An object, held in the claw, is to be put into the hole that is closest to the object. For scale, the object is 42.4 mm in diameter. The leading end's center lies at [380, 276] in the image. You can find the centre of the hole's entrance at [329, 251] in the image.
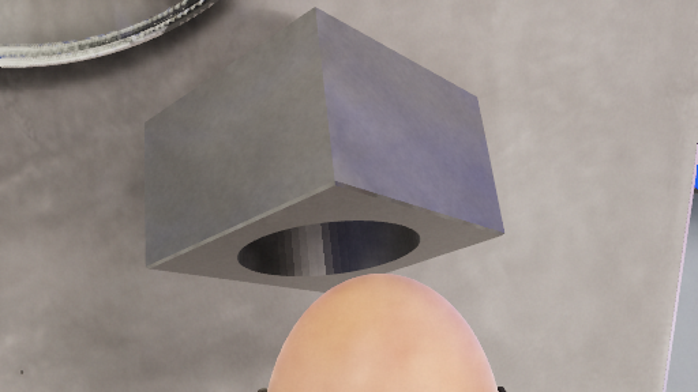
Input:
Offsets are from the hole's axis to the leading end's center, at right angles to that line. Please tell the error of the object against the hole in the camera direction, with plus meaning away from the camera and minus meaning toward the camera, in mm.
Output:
-31 mm

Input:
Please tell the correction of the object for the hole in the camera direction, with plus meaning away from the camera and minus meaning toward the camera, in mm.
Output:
+31 mm

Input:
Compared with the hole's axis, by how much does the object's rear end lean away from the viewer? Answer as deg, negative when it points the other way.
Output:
0

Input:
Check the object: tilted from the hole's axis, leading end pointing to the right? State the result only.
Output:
Yes

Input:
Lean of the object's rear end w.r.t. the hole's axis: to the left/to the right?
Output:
Left
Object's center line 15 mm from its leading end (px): [381, 355]
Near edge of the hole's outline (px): [323, 222]
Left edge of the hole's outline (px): [238, 262]
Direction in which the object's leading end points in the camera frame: [0.00, -0.93, 0.36]
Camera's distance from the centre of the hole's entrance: 16.6 cm
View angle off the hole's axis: 74°
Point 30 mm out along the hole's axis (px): [343, 379]
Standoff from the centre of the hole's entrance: 15 mm
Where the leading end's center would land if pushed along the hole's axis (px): [370, 203]
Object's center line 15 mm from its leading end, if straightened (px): [390, 355]
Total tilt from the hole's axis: 7°
